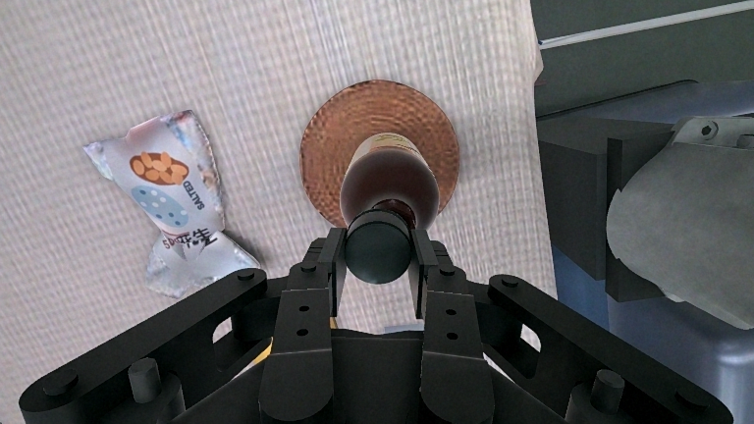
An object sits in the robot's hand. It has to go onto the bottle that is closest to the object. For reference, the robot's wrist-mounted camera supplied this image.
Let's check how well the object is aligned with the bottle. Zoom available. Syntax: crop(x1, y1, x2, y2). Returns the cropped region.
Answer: crop(300, 170, 430, 300)
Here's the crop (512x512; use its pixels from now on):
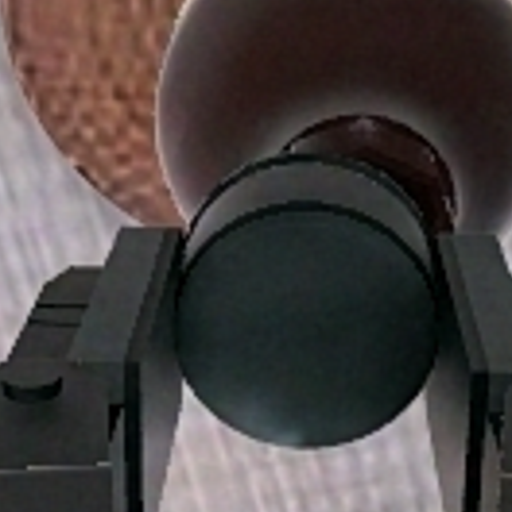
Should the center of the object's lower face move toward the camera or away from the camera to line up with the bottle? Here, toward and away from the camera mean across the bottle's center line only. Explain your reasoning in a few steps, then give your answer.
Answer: Leading end at x=307, y=270, bottle at x=360, y=240
Gap along the axis ≈ 4.9 mm
Pushed straight on, it lands at x=308, y=255
Its miss has a component of 14.0 px away from the camera
Scale that way ≈ 7.76 px/mm
Offset = 14.0 / 7.76 = 1.8 mm
Answer: toward
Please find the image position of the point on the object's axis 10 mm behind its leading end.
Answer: x=306, y=305
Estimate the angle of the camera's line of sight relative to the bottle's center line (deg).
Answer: 20
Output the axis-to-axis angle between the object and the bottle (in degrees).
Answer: 1
